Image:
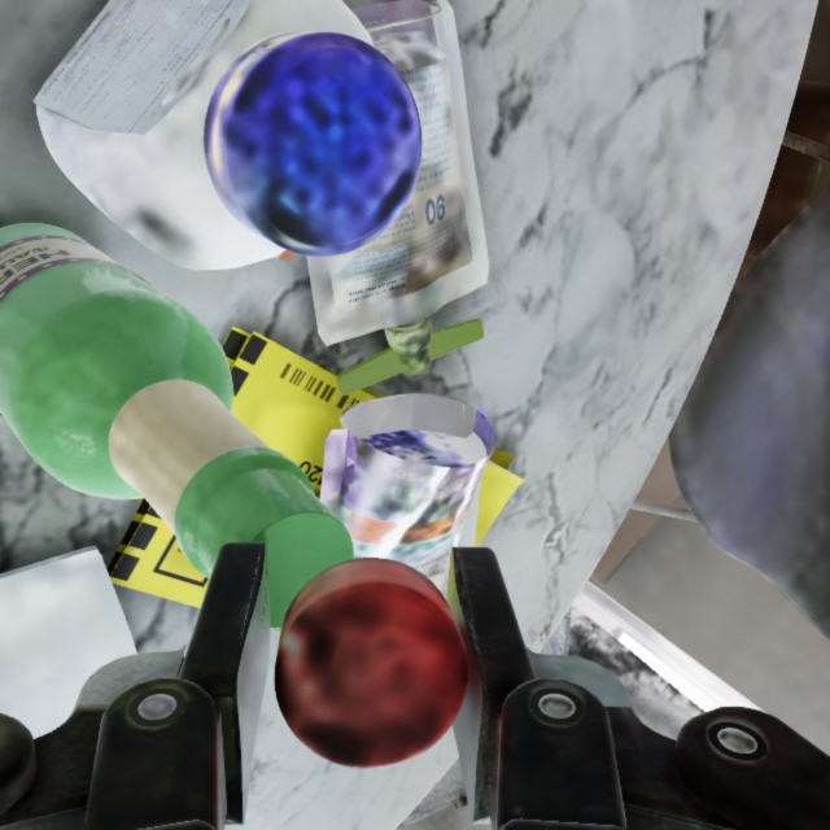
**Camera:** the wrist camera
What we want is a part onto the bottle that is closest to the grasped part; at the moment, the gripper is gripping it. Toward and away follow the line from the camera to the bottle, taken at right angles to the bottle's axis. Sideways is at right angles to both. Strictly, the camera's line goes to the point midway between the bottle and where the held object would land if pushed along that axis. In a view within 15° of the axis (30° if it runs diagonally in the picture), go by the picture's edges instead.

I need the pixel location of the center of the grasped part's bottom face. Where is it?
(368, 643)
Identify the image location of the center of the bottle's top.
(296, 571)
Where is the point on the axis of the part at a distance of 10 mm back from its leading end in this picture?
(373, 672)
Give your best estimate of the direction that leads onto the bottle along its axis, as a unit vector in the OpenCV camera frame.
[-0.52, -0.36, 0.78]
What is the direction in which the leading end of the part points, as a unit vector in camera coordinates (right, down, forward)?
[-0.11, -0.12, 0.99]
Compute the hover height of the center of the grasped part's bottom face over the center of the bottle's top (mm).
25.1
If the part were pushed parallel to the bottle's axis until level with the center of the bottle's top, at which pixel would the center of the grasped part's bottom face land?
(293, 556)
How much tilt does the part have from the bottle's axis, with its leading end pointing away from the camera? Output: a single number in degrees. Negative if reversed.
28
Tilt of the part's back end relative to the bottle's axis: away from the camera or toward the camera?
Toward
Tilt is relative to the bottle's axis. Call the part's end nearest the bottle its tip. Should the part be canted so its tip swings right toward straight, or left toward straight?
Left
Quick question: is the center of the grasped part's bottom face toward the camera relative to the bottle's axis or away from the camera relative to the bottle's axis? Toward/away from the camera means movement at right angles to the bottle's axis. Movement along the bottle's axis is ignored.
Toward
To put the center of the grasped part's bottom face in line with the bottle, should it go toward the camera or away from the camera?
Away
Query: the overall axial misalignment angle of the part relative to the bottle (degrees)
30
